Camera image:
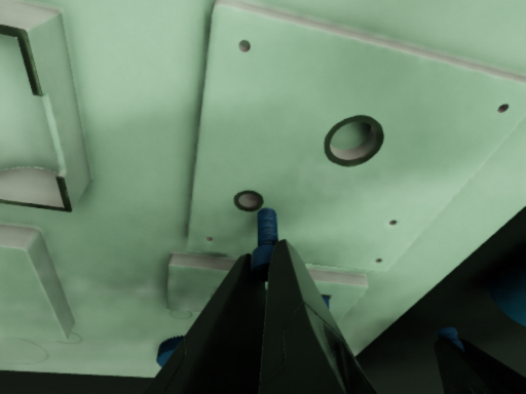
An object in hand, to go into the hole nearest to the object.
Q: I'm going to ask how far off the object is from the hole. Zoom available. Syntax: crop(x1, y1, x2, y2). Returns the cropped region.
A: crop(210, 180, 320, 290)
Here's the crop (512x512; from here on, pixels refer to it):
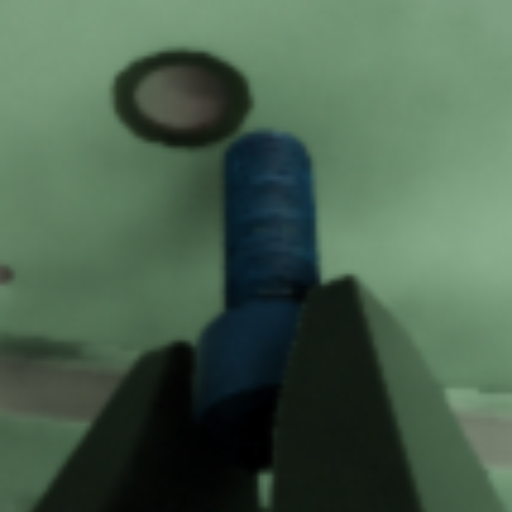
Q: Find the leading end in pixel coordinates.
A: [267, 160]
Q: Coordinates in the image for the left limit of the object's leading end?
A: [222, 161]
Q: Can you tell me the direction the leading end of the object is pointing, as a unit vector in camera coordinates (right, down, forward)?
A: [-0.02, -0.69, 0.72]
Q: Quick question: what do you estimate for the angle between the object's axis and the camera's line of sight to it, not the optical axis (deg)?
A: 47
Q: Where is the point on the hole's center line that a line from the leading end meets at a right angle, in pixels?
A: [181, 163]
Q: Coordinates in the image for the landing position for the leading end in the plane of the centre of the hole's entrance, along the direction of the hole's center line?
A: [264, 98]
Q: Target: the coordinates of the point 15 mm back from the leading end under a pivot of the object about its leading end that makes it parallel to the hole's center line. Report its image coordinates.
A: [273, 293]
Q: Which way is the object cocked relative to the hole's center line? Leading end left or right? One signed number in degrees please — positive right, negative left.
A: 0
